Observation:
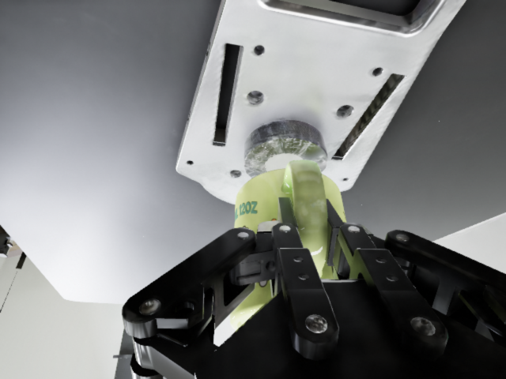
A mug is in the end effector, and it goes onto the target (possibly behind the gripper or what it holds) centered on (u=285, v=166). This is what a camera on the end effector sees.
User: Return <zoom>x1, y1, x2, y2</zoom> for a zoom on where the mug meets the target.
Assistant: <zoom>190, 90, 380, 280</zoom>
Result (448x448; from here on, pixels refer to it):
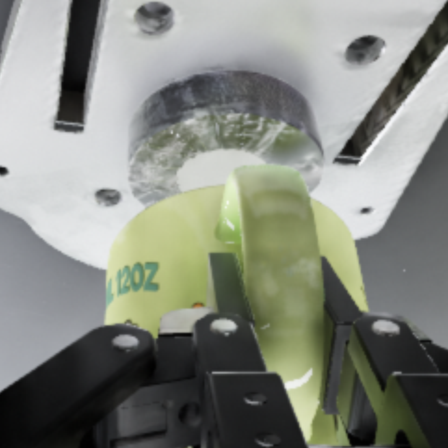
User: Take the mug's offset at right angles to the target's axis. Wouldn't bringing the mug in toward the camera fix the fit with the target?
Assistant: Yes
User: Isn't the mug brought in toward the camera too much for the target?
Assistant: No
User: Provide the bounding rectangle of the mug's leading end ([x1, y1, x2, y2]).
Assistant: [108, 181, 354, 329]
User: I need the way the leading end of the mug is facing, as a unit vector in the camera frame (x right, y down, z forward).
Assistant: [0.01, -0.78, 0.63]
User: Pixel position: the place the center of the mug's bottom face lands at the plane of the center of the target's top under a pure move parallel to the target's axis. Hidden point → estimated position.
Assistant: [223, 192]
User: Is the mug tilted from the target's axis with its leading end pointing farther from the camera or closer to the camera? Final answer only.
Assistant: farther
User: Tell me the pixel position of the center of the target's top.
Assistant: [224, 179]
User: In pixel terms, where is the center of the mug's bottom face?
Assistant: [229, 265]
